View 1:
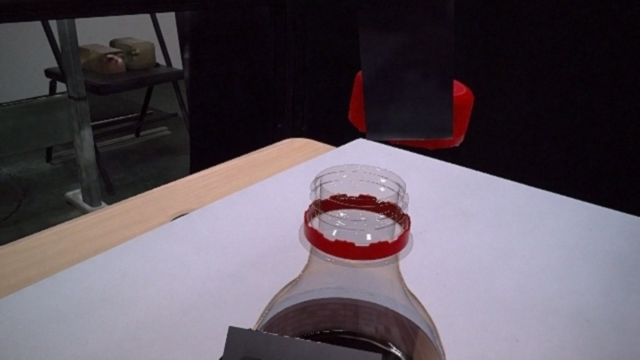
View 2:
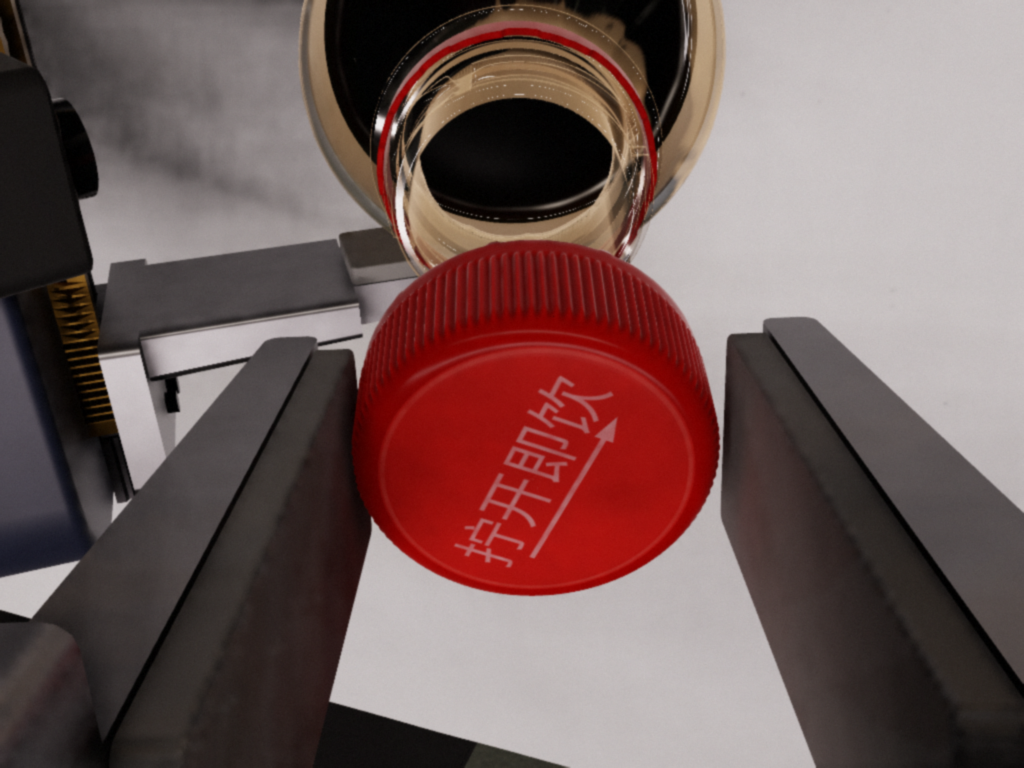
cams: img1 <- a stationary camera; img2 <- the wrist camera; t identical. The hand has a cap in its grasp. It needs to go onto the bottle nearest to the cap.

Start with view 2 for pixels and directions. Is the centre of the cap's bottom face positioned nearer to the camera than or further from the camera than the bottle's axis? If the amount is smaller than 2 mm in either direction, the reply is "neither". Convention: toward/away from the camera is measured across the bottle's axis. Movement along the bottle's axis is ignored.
Further
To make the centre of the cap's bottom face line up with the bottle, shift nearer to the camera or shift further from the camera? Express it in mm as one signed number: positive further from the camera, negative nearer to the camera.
-10
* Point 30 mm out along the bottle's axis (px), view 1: (369, 72)
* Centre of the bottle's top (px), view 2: (518, 210)
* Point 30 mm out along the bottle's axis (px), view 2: (524, 353)
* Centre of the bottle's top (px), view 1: (360, 181)
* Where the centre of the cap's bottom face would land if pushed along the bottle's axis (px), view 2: (527, 306)
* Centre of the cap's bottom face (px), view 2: (531, 386)
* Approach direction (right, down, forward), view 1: [-0.04, 0.91, 0.41]
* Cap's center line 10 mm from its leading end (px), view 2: (535, 458)
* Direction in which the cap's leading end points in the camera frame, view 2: [-0.01, -0.58, 0.81]
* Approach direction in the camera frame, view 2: [-0.01, -0.49, 0.87]
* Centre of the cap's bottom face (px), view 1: (405, 127)
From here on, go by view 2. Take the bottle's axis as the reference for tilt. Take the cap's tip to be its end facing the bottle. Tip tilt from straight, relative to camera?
6° toward the camera.
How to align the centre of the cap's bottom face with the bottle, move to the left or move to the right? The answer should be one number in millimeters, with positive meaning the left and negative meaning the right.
0
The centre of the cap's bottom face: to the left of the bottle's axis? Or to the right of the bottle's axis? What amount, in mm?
0 mm
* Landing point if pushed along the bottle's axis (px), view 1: (398, 185)
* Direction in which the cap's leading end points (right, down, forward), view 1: [-0.14, 0.89, 0.43]
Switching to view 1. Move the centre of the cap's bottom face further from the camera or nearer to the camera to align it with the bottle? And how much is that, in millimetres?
0 mm
